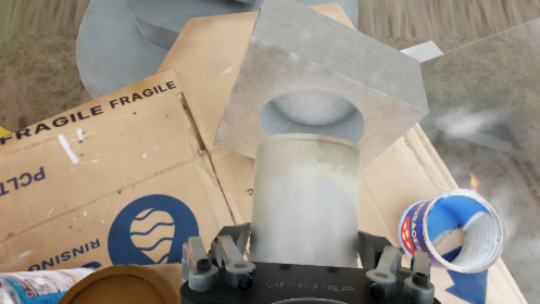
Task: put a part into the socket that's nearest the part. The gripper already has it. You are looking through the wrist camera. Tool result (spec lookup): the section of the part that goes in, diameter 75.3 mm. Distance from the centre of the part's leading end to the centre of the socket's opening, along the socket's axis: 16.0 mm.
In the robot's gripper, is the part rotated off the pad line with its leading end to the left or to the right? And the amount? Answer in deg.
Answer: Right, 1°
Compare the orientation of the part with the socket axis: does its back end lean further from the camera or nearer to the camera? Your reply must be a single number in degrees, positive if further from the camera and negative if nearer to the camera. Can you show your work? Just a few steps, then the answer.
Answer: If it were straight, the part would be seen about 52° from end-on
It's seen about 77° from end-on
Its back end leans 77 - 52 = 25° further from the camera, so its leading end points nearer to the camera
Final answer: +25
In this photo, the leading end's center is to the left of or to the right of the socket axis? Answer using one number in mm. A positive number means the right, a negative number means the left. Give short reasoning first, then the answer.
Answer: Leading end at (307, 147), socket at (310, 128)
Gap along the axis ≈ 16.0 mm
Pushed straight in, it lands at (309, 130)
Its miss has a component of 1.2 px to the left
Scale that way ≈ 1.35 px/mm
Offset = 1.2 / 1.35 = 0.9 mm
Final answer: -0.9
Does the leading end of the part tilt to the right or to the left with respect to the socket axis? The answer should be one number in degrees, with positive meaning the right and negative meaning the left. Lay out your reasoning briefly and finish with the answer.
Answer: Leading end at (307, 147)
50 mm back along its center line: (303, 218)
If it were straight, that would be at (301, 210)
The difference has a component of 2.6 px to the right
At about 1.53 px/mm, that's 2.6 / 1.53 = 1.7 mm
Its back end leans asin(1.7 / 50) = 2° that way, so its leading end points to the left
Final answer: -2
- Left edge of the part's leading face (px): (255, 144)
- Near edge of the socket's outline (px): (314, 87)
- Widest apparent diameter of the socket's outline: 106 px
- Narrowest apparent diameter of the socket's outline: 69 px
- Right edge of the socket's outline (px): (363, 133)
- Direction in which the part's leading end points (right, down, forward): [0.07, -0.98, 0.20]
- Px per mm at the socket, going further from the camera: 0.9
